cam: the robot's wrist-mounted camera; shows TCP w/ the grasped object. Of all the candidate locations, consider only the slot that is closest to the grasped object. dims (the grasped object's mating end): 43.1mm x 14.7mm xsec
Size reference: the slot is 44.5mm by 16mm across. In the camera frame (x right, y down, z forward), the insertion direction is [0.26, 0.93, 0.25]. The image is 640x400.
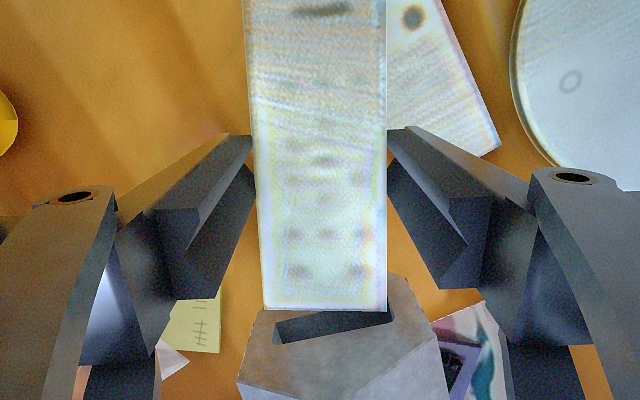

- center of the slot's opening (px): (331, 321)
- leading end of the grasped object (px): (325, 305)
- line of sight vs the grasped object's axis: 65°
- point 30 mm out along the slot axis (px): (309, 247)
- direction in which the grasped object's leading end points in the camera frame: [0.04, 0.99, 0.13]
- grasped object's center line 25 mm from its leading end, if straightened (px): (306, 241)
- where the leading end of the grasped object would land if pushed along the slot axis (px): (330, 322)
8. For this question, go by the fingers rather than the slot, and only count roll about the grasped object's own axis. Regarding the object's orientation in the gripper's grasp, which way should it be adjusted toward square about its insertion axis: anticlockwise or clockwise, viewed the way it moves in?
Anticlockwise
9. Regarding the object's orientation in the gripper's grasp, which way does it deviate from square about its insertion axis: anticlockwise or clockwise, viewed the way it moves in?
Clockwise
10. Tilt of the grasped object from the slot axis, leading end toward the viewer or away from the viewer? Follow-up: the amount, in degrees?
5° toward
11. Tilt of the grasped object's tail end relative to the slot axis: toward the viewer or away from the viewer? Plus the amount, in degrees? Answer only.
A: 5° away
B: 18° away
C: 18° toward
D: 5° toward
A
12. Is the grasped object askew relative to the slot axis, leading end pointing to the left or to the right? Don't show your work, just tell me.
left
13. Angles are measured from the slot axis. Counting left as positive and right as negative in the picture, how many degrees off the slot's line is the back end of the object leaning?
-14°
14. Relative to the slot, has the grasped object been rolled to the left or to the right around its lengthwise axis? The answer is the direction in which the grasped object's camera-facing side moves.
left
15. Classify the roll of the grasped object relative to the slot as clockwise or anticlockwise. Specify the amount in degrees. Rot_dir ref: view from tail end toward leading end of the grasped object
4° clockwise
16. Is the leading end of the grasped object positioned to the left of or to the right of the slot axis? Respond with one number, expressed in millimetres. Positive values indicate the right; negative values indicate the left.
-0.5
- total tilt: 15°
